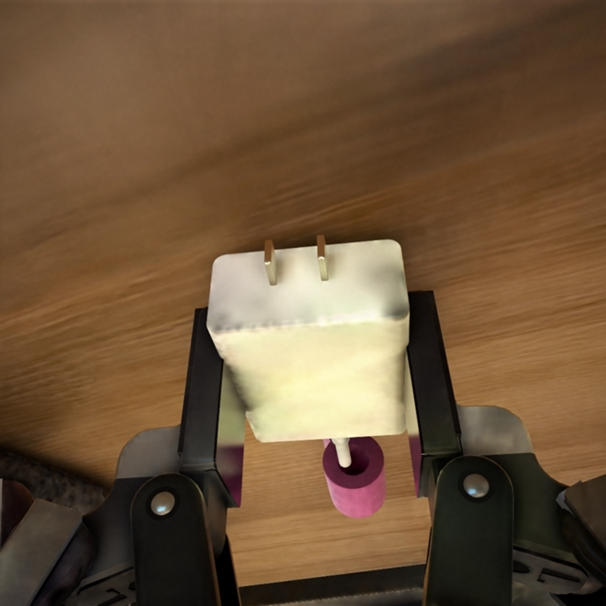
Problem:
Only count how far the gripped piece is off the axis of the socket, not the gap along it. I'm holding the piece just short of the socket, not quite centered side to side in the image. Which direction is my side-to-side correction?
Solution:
Rightward.
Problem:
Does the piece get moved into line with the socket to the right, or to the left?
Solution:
right
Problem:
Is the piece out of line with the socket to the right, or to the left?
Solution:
left
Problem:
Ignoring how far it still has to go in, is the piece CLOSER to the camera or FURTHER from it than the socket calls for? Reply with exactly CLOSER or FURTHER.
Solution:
CLOSER
